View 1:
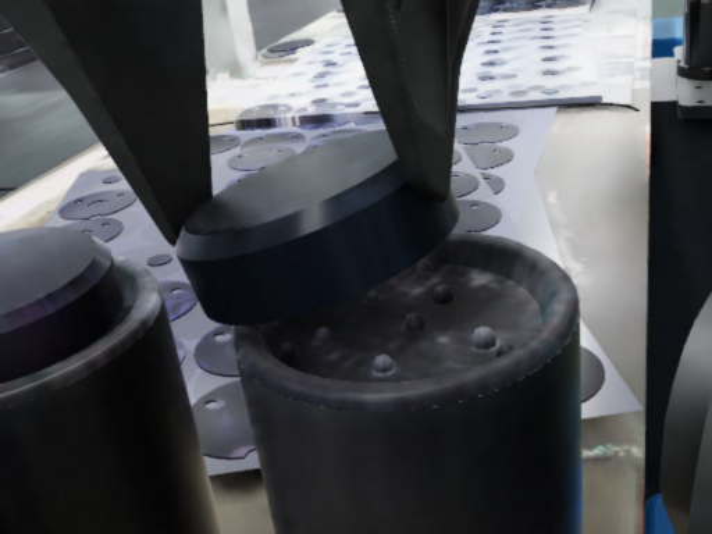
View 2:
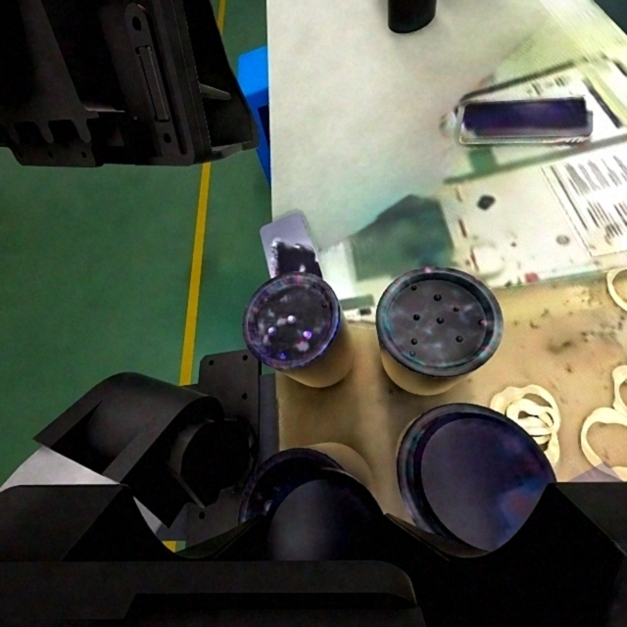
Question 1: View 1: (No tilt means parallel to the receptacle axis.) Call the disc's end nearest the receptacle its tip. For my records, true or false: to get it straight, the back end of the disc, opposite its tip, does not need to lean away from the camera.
True
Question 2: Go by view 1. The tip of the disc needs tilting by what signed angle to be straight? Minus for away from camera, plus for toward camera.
-5°
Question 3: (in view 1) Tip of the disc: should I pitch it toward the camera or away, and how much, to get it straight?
Away, 5°
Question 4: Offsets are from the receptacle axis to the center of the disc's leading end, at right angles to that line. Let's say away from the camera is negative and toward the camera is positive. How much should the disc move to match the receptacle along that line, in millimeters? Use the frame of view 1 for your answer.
+8.3 mm
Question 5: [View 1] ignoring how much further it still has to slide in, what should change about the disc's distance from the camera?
make it closer
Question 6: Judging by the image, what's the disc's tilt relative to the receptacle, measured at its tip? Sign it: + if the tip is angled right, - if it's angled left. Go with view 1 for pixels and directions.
13°
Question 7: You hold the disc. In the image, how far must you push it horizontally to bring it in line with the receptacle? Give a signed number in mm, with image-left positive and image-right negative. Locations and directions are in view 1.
-13.8 mm
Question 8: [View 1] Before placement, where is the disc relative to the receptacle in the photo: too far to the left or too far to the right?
It's too far to the left.
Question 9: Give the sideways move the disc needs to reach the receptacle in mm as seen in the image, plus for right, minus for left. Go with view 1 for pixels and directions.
+13.8 mm
